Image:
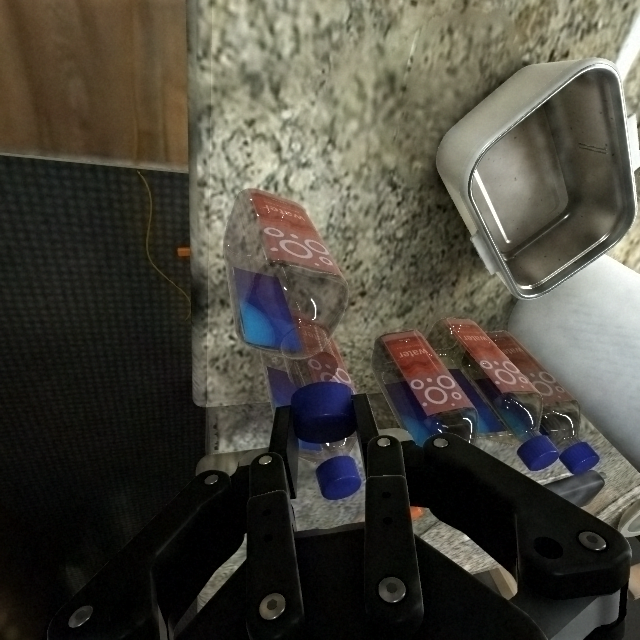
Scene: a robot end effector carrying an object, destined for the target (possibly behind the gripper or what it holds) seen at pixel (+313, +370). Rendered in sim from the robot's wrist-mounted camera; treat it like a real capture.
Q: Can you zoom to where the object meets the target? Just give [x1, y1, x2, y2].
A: [260, 320, 400, 460]
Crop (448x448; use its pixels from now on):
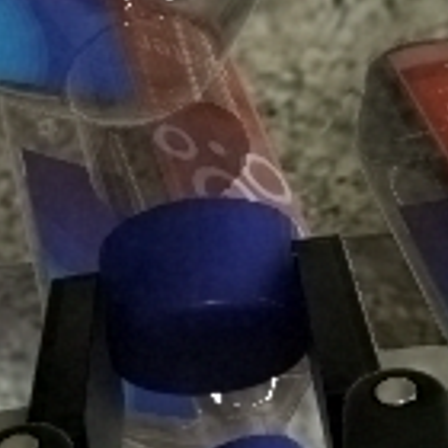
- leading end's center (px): [200, 252]
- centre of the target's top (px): [171, 162]
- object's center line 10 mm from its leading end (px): [206, 312]
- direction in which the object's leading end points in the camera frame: [-0.10, -0.75, 0.66]
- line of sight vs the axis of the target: 47.8 degrees
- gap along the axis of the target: 14.2 mm
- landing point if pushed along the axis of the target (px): [176, 185]
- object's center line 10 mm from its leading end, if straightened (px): [218, 304]
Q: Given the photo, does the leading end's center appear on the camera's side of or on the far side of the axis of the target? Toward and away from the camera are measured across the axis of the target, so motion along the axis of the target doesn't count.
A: far side
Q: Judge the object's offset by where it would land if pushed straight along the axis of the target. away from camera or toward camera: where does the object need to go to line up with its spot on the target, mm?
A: toward camera, 5.4 mm
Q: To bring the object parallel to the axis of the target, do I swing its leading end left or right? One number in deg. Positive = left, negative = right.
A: 11.3
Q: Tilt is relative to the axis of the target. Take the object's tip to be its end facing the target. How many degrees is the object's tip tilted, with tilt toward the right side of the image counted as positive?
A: 11.3°
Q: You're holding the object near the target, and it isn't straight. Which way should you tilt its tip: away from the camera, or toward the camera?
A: away
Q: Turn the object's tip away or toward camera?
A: away
